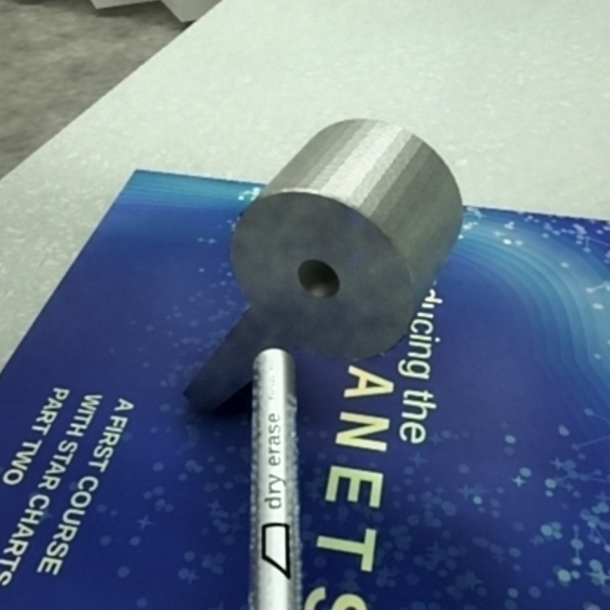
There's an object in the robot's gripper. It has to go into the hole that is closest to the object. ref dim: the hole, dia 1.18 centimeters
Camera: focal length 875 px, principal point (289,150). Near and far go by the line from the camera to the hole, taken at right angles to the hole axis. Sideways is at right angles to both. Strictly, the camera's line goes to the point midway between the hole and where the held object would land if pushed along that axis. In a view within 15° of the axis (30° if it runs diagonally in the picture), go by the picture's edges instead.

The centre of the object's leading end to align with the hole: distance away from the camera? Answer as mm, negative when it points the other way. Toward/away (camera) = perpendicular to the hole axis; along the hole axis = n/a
-4
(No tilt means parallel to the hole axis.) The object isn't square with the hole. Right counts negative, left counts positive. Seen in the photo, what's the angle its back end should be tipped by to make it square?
24°
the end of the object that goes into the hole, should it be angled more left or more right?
right
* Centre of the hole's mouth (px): (318,278)
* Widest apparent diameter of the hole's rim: 46 px
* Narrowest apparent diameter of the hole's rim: 33 px
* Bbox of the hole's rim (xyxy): [297, 259, 339, 297]
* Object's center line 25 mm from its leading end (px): (275,447)
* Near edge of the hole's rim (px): (328,265)
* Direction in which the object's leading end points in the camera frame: [-0.02, -0.50, 0.87]
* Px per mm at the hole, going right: 3.9
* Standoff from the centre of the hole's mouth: 27 mm
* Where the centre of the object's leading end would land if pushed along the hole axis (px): (321,295)
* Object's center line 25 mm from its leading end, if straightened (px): (221,437)
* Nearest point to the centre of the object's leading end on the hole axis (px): (270,345)
